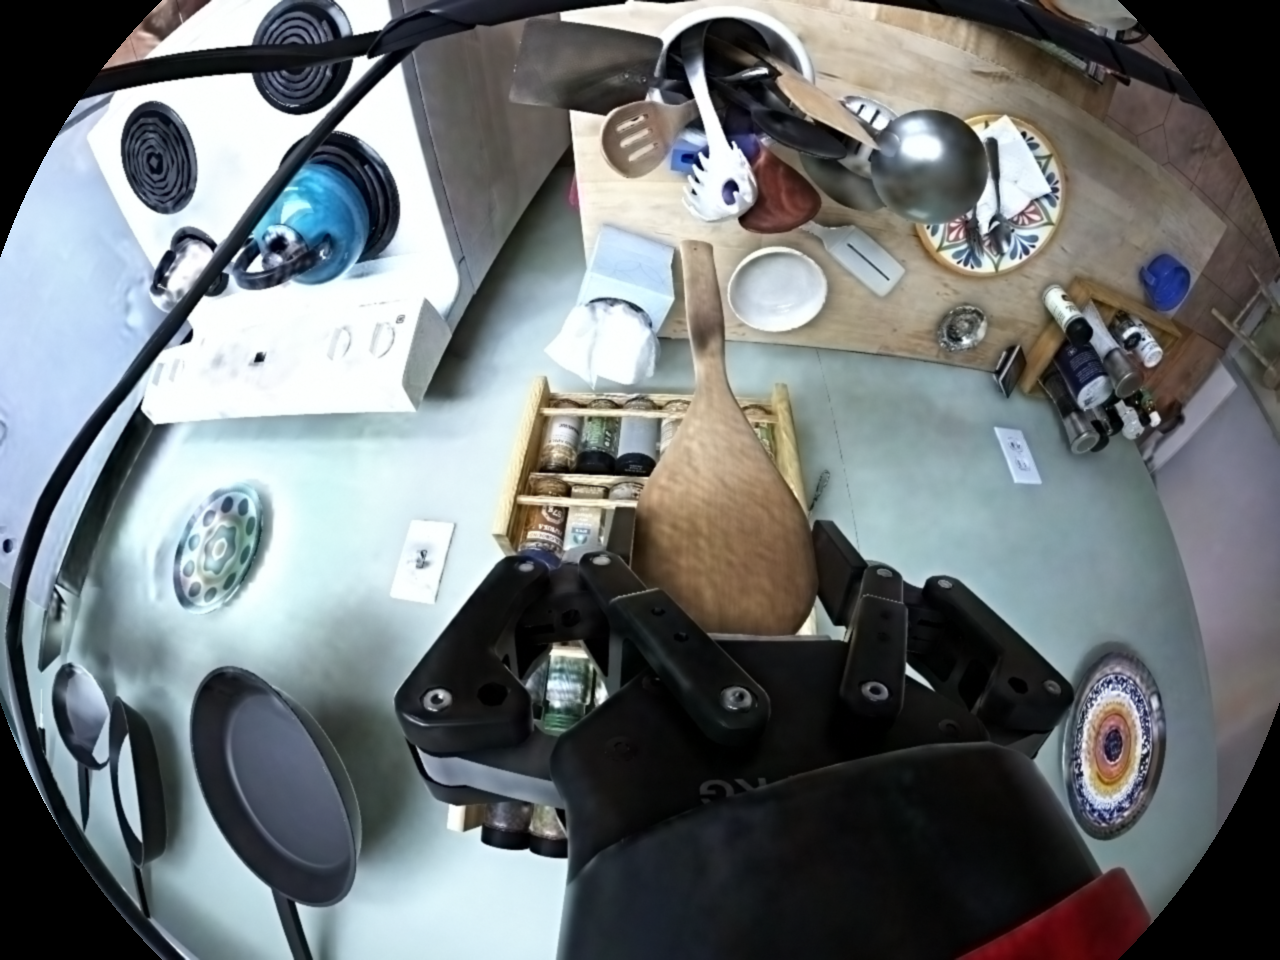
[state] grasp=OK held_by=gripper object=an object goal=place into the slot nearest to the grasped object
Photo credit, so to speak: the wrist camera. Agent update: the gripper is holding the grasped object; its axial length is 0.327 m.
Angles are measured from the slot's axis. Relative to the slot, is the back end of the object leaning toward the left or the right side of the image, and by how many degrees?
Toward the right side, 2 degrees

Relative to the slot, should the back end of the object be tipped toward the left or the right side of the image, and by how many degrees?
Toward the left side, 2 degrees

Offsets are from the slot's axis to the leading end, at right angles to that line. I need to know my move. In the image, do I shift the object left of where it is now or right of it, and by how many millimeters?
Right of it, 3.8 mm

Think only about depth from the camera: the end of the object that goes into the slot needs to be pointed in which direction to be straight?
Toward the camera

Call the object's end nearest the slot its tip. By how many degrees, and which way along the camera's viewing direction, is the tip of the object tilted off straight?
8° away from the camera

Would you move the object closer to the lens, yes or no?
Yes

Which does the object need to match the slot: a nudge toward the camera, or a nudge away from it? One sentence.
It needs a nudge toward the camera.
